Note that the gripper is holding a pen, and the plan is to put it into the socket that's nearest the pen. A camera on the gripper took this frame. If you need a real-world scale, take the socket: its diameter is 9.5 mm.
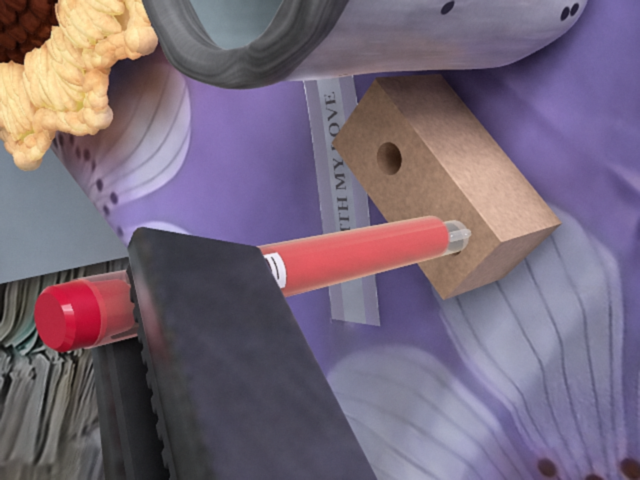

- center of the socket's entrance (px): [449, 239]
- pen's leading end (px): [468, 232]
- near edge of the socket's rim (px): [462, 235]
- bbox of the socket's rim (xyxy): [435, 222, 463, 256]
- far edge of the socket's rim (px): [435, 243]
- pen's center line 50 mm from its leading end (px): [354, 258]
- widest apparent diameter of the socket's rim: 35 px
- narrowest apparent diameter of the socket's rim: 27 px
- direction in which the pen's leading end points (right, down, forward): [0.63, -0.12, 0.77]

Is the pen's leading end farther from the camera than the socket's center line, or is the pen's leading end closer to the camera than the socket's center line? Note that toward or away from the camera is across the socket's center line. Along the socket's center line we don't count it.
closer

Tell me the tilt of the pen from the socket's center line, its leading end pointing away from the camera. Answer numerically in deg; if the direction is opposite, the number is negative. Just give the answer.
8

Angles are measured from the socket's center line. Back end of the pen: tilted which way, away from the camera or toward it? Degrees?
Toward the camera, 8°

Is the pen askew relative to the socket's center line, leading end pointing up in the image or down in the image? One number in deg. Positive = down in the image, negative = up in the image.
1
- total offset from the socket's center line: 8.9 mm
